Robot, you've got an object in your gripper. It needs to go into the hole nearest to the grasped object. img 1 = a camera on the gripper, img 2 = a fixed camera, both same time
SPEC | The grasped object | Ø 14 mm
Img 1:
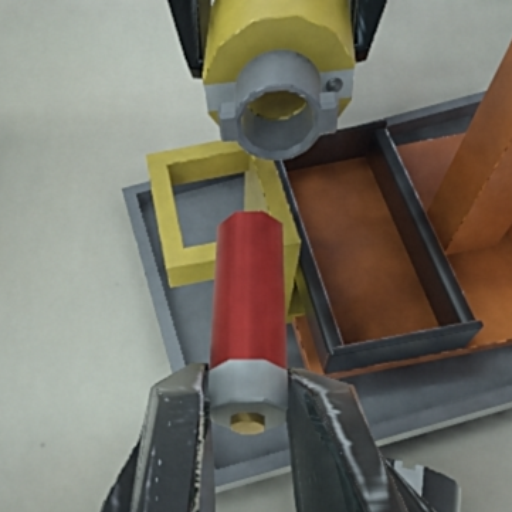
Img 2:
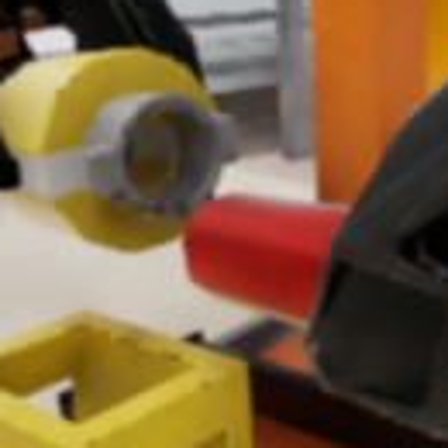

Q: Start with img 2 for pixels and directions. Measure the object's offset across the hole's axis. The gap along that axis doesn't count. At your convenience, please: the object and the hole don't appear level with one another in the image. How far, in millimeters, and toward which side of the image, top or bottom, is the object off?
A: Toward the bottom, 11.5 mm

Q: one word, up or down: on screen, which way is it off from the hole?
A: down

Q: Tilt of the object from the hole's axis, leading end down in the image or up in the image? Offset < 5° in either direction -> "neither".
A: neither

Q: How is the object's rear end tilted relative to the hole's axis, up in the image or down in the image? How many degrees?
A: up, 1°

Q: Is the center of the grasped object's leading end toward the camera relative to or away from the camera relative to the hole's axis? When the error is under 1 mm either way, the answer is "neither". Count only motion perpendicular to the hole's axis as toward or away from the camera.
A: toward

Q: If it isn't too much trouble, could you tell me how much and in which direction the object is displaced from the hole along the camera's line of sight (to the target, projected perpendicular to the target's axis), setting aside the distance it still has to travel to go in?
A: 1.4 mm toward the camera

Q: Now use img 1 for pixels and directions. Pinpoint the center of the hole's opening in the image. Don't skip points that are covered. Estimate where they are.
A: (277,125)

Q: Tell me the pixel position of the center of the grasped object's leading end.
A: (250,231)

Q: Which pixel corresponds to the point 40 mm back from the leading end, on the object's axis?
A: (248,397)

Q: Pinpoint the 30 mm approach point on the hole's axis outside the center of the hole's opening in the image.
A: (276,228)

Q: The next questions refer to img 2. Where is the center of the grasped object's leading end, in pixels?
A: (224,245)

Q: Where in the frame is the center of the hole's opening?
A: (172,156)

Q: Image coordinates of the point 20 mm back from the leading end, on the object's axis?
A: (316,265)

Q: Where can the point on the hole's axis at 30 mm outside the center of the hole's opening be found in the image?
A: (284,168)

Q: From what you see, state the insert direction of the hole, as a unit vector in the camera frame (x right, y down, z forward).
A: [-0.53, -0.12, 0.84]

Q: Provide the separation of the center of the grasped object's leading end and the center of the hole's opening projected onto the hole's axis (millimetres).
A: 21.5 mm

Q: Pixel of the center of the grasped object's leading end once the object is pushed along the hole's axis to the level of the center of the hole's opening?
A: (151,226)

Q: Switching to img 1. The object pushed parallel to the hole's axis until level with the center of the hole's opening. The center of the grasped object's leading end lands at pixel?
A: (252,162)
